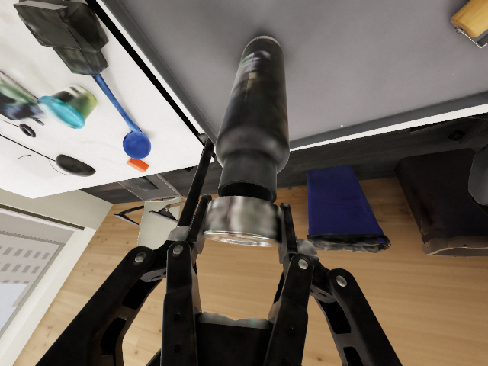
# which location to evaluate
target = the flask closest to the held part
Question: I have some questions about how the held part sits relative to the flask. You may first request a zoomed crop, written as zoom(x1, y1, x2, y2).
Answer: zoom(200, 120, 330, 250)
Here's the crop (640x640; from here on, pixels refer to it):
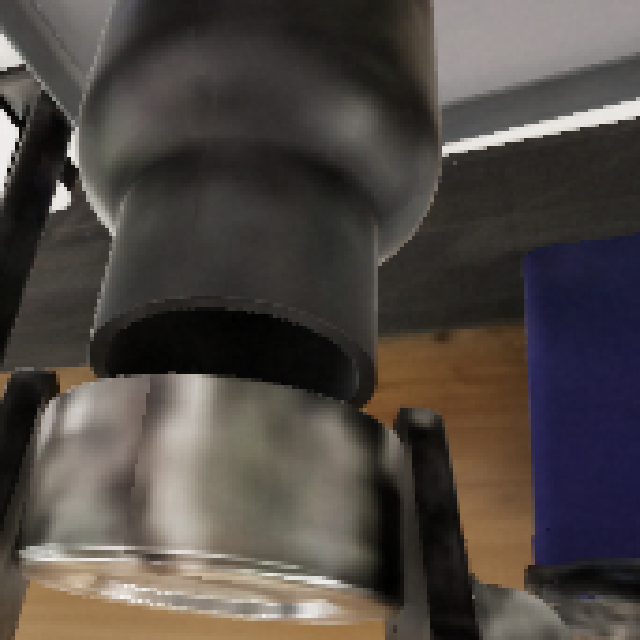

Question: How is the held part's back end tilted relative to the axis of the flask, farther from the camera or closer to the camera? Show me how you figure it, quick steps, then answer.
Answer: If it were straight, the held part would be seen about 67° from end-on
It's seen about 73° from end-on
Its back end leans 73 - 67 = 6° farther from the camera, so its leading end points closer to the camera
Answer: farther

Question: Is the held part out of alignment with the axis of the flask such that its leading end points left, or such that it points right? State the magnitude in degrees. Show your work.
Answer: Leading end at [222, 441]
20 mm back along its center line: [208, 573]
If it were straight, that would be at [207, 570]
The difference has a component of 1.4 px right
At about 6.88 px/mm, that's 1.4 / 6.88 = 0.2 mm
Its back end leans asin(0.2 / 20) = 1° that way, so its leading end points left
Answer: 1° left
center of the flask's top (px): [230, 378]
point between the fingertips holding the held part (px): [224, 404]
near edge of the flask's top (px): [239, 298]
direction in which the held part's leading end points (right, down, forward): [0.10, -0.89, 0.45]
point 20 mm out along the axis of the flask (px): [216, 494]
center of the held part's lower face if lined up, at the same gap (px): [222, 442]
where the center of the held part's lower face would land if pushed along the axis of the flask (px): [229, 377]
